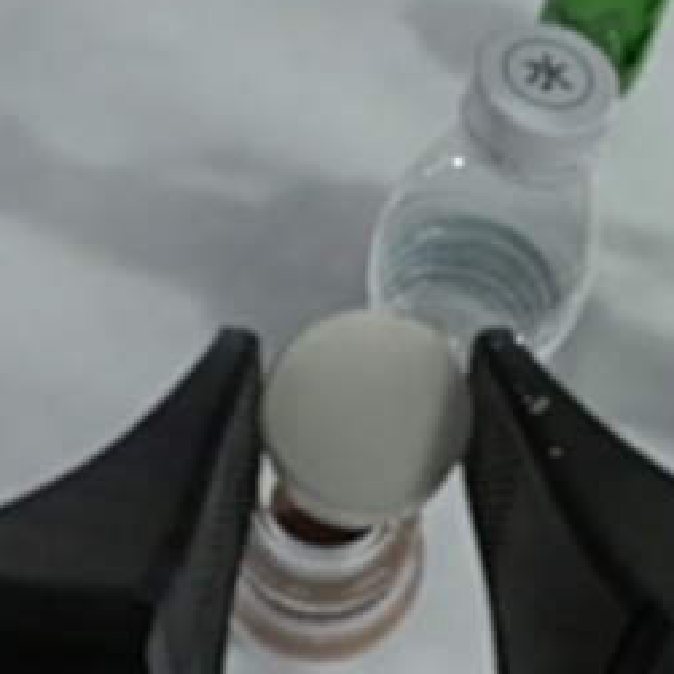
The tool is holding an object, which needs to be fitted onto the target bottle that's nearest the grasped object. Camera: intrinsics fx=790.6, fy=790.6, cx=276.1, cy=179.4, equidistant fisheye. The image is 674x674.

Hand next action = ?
Swing the object's back end 3 degrees away from the viewer, pivoting on its bottom. Move the object 3.9 mm to the left and 9.4 mm toward the viewer. Then guide it straight on.
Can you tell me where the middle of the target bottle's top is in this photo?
(327, 485)
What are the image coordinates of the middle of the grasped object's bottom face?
(362, 431)
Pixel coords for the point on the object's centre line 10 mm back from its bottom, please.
(365, 415)
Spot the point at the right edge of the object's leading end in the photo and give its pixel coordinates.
(458, 445)
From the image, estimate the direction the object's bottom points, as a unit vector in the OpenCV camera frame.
[0.06, 0.53, 0.84]
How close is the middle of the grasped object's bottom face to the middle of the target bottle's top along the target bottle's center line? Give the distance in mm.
Hard to tell when looking along the axis: about 0 to 11 mm. A look from the side would help.
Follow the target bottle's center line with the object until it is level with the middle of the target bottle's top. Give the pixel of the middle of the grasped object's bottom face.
(361, 435)
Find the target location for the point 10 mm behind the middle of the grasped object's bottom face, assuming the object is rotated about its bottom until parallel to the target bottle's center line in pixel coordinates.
(367, 412)
